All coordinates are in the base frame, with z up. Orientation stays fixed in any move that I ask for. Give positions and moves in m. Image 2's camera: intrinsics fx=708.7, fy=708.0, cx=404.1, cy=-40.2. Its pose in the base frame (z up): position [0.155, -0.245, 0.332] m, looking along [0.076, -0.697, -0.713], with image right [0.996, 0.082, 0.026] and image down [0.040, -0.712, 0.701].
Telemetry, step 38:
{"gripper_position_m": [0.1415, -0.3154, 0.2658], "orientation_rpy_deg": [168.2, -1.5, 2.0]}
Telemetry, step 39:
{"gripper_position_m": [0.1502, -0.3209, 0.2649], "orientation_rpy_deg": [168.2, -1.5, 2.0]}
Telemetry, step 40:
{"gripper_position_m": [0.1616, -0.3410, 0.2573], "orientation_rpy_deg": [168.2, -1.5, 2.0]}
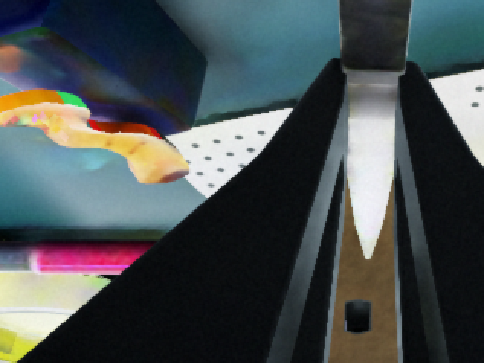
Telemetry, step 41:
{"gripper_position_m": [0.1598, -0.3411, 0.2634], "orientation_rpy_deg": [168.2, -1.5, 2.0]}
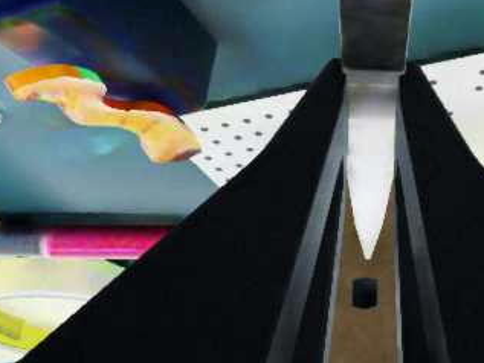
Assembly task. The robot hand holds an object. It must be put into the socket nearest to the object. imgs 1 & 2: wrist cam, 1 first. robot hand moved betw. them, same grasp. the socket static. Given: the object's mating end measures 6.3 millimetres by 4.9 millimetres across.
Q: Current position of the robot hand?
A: [0.1598, -0.3411, 0.2634]
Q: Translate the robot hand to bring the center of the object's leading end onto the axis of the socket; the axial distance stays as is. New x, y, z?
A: [0.1592, -0.3411, 0.2710]
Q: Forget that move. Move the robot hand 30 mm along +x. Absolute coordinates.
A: [0.1898, -0.3411, 0.2634]
